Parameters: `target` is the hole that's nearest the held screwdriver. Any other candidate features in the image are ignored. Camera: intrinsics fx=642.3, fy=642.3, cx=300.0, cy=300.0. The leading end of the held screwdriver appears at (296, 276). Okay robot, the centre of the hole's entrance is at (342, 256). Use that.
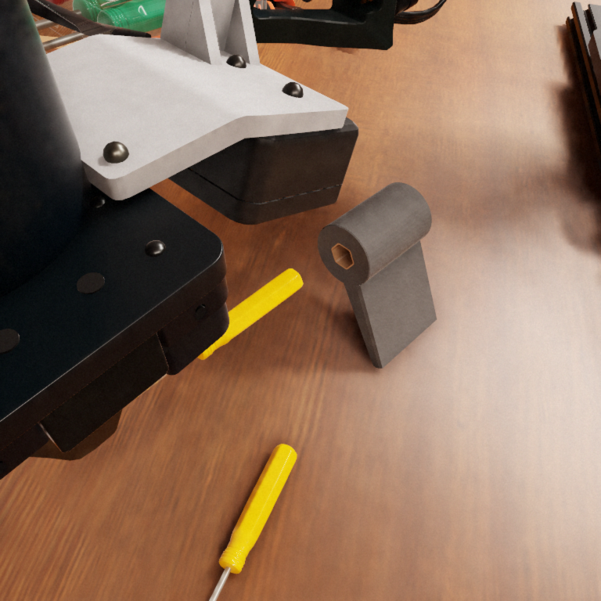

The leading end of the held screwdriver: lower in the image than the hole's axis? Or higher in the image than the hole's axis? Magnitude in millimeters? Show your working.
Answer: Leading end at (296, 276), hole at (342, 256)
Gap along the axis ≈ 26.5 mm
Pushed straight in, it lands at (340, 246)
Its miss has a component of 9.5 px toward the top of the picture
Scale that way ≈ 2.38 px/mm
Offset = 9.5 / 2.38 = 4.0 mm
So: 4.0 mm higher
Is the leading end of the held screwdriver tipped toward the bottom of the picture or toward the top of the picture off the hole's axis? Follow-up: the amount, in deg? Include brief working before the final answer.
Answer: Leading end at (296, 276)
30 mm back along its center line: (241, 316)
If it were straight, that would be at (241, 315)
The difference has a component of 1.5 px toward the bottom of the picture
At about 2.69 px/mm, that's 1.5 / 2.69 = 0.6 mm
Its tail end leans asin(0.6 / 30) = 1° that way, so its leading end points toward the top of the picture
So: 1° up
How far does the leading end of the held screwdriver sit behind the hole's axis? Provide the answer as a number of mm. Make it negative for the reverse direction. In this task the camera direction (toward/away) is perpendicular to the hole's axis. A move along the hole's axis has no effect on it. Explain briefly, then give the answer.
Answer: Leading end at (296, 276), hole at (342, 256)
Gap along the axis ≈ 26.5 mm
Pushed straight in, it lands at (340, 246)
Its miss has a component of 4.1 px toward the viewer
Scale that way ≈ 1.46 px/mm
Offset = 4.1 / 1.46 = 2.8 mm
So: -2.8
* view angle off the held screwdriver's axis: 58°
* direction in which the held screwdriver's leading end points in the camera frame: [0.68, -0.52, 0.52]
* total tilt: 1°
